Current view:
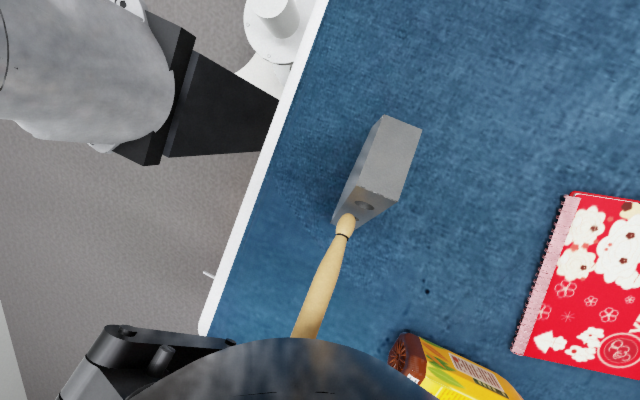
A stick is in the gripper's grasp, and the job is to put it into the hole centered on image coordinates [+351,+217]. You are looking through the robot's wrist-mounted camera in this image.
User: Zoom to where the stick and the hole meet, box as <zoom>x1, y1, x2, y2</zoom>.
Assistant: <zoom>290, 160, 410, 280</zoom>
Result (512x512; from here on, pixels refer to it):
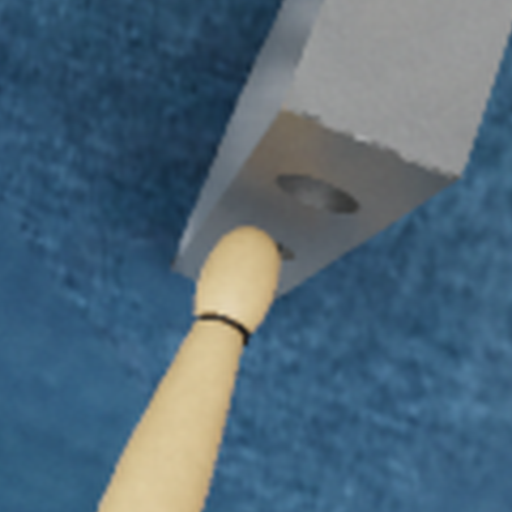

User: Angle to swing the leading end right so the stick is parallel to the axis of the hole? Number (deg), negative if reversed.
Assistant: 0

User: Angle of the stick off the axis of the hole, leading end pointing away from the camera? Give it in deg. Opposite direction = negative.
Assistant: 15
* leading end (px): (257, 232)
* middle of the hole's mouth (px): (262, 245)
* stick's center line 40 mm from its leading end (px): (185, 420)
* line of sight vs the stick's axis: 61 deg
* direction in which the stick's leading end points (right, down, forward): [0.37, -0.79, 0.49]
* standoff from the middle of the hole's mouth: 4.7 mm
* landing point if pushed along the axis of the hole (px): (266, 210)
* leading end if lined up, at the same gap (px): (254, 265)
